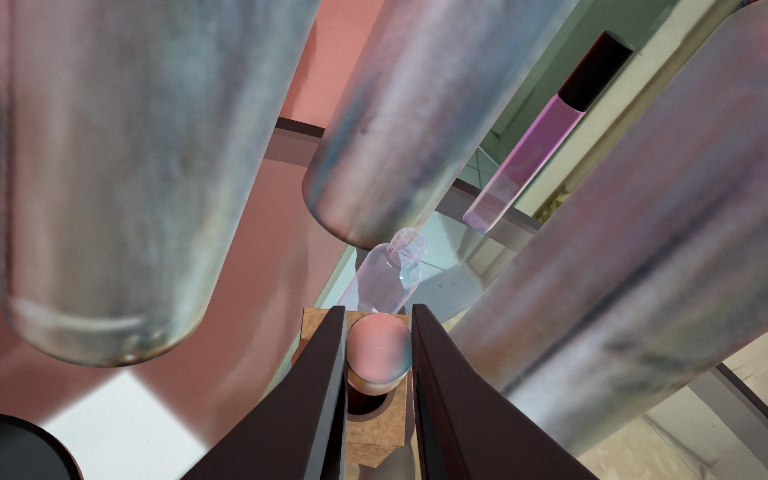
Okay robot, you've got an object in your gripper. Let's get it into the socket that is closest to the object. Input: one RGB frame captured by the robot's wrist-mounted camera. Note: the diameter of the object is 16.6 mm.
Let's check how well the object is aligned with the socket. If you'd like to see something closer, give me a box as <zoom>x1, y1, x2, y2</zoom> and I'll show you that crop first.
<zoom>290, 300, 440, 450</zoom>
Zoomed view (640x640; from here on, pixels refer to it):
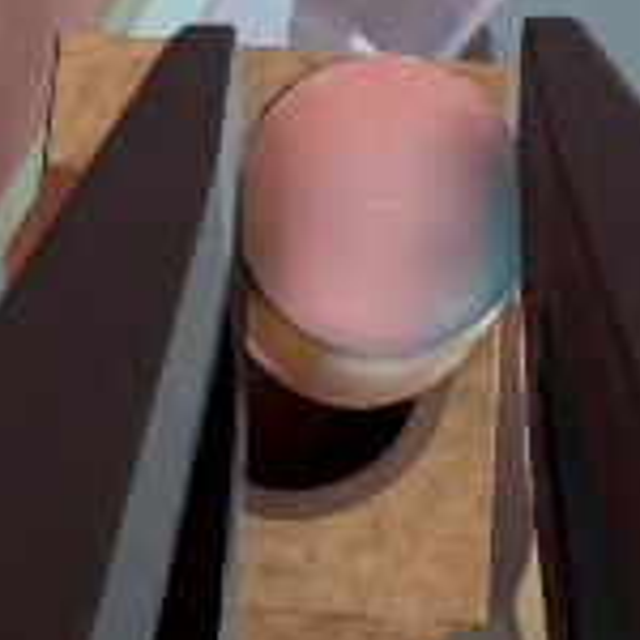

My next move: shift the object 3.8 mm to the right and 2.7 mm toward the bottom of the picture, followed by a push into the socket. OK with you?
No. That move goes the wrong way. Move the object 3.8 mm to the left and 2.7 mm toward the bottom of the picture. Then push it straight in.

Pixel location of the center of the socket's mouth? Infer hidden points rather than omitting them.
(292, 348)

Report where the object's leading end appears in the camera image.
(358, 271)

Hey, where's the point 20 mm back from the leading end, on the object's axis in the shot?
(383, 207)

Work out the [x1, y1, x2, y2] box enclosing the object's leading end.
[225, 139, 490, 408]

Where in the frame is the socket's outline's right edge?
(428, 349)

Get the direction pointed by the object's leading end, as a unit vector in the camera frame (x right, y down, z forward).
[-0.08, 0.38, 0.92]

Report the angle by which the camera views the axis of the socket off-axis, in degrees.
7°

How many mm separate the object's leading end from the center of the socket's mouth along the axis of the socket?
Unclear from nearly end-on: about 4 to 21 mm. A look from the side would help.

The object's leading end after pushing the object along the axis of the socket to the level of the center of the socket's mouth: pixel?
(348, 308)

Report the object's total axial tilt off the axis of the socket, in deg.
2°
